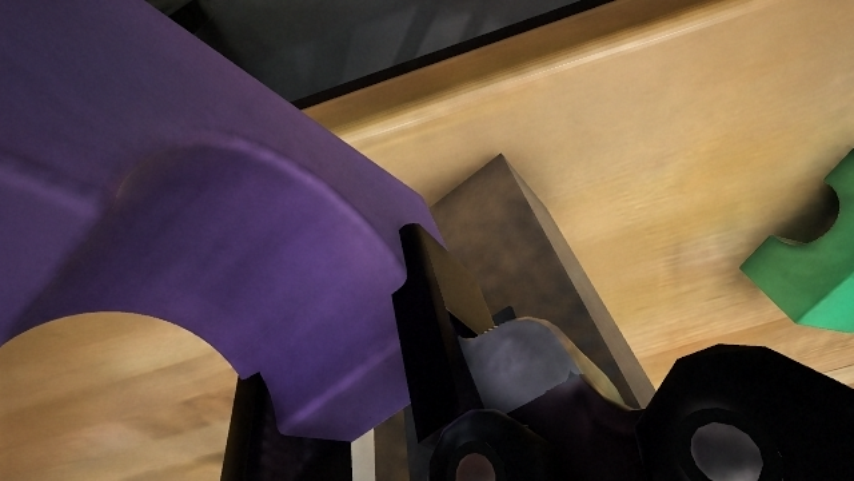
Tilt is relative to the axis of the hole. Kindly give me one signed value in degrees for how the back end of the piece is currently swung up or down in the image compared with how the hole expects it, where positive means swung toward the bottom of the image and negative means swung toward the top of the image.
+11°
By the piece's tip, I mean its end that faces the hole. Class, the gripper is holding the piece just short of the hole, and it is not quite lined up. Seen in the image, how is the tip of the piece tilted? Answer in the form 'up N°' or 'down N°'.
up 11°
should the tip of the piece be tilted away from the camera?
no
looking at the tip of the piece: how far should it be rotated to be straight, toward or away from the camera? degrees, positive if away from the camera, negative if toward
-11°
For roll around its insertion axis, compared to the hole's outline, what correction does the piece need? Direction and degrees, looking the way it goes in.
Clockwise 2°
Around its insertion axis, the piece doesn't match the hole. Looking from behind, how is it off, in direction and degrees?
Counter-clockwise by 2°
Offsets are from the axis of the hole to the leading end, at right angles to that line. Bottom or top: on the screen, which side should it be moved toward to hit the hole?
bottom
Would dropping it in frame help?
Yes
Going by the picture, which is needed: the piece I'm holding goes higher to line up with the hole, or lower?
lower
